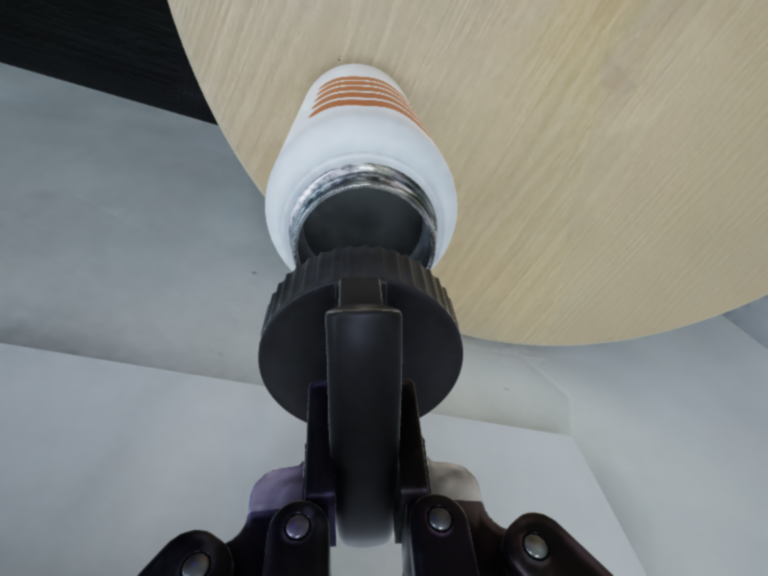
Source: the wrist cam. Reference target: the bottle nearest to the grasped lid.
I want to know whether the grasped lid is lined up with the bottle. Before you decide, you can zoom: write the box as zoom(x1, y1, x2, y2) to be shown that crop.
zoom(200, 80, 630, 510)
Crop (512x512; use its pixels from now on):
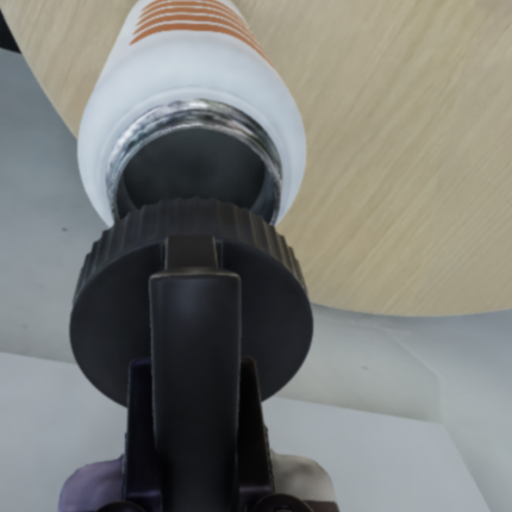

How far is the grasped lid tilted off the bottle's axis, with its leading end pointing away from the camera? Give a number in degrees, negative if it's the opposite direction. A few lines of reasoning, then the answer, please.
If it were straight, the grasped lid would be seen about 38° from end-on
It's seen about 38° from end-on
Its rear end leans 38 - 38 = 0°
=> 0

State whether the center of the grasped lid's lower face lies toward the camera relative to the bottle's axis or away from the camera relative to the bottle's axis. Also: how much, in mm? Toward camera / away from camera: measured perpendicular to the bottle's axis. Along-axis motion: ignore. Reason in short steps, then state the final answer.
Leading end at (191, 295), bottle at (196, 205)
Gap along the axis ≈ 27.3 mm
Pushed straight on, it lands at (190, 247)
Its miss has a component of 41.6 px away from the camera
Scale that way ≈ 2.5 px/mm
Offset = 41.6 / 2.5 = 16.6 mm
=> away, 16.6 mm

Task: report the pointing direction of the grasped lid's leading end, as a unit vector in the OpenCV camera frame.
[-0.06, -0.54, 0.84]

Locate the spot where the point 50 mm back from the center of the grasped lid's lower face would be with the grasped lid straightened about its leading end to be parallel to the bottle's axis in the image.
(197, 428)

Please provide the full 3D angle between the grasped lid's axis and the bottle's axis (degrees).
0°
